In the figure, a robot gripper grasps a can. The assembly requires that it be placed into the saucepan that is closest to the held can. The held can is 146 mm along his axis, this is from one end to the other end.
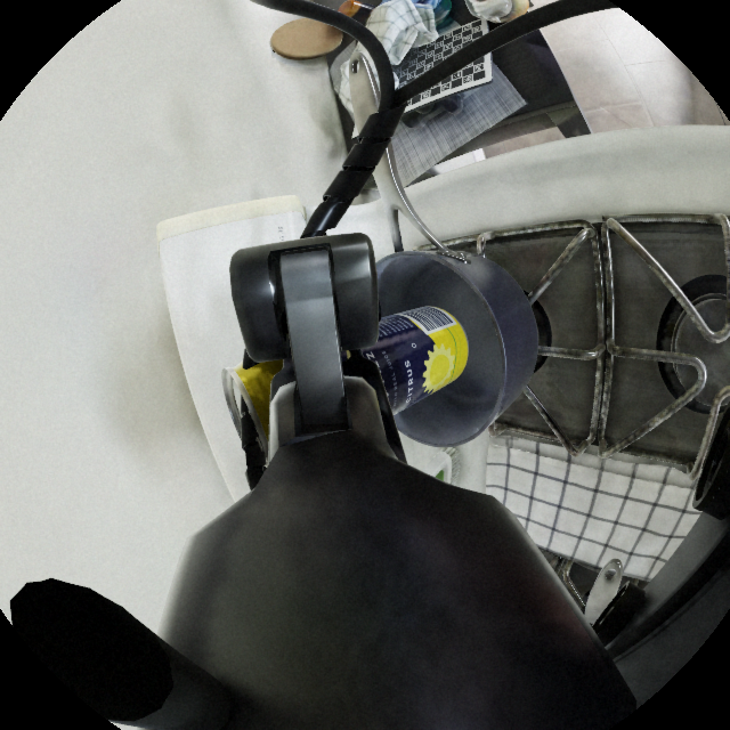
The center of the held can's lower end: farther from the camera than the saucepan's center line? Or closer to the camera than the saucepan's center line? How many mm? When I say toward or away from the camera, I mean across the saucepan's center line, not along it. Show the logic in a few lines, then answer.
Leading end at x=440, y=342, saucepan at x=411, y=355
Gap along the axis ≈ 1.4 mm
Pushed straight in, it lands at x=441, y=342
Its miss has a component of 32.6 px closer to the camera
Scale that way ≈ 0.95 px/mm
Offset = 32.6 / 0.95 = 34.3 mm
So: Closer, 34.3 mm

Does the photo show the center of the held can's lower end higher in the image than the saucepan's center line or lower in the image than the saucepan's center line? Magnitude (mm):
Higher, 0.4 mm
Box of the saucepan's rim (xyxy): [351, 255, 501, 443]
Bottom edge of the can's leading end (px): x=453, y=374
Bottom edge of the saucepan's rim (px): x=446, y=444
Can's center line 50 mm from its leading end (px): x=392, y=362
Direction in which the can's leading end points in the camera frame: [0.76, -0.29, 0.58]
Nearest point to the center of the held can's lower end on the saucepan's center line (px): x=410, y=355
